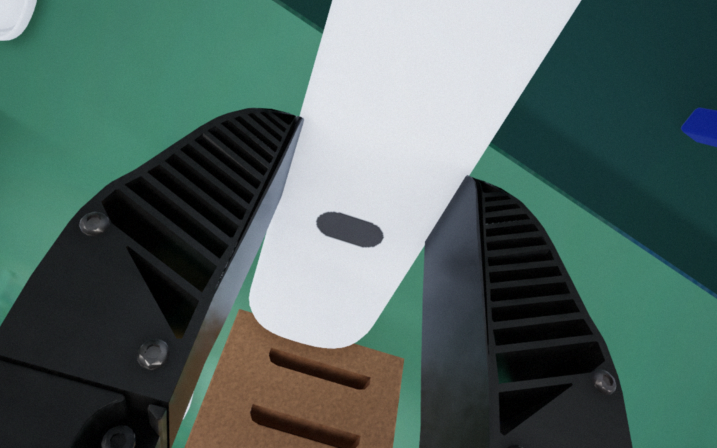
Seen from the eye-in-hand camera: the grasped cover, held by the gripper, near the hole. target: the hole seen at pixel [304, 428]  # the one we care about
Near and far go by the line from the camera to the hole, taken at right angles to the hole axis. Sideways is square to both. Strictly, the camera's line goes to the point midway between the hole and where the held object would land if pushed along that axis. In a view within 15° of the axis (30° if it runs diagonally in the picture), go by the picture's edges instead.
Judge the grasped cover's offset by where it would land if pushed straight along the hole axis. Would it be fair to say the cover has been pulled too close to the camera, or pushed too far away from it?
pushed

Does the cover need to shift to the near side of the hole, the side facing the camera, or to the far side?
near

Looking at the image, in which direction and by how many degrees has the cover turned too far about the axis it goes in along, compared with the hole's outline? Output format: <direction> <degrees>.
counterclockwise 2.0

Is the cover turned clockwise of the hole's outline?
No.

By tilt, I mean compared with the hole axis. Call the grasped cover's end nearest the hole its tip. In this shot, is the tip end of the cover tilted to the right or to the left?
It's tilted to the left.

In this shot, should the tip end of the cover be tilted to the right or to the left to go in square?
It should be tilted to the right.

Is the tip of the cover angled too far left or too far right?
Too far left

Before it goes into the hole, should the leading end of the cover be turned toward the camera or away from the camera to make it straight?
away

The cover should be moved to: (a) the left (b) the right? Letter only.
b

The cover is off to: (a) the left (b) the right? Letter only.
a

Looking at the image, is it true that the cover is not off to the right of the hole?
Yes
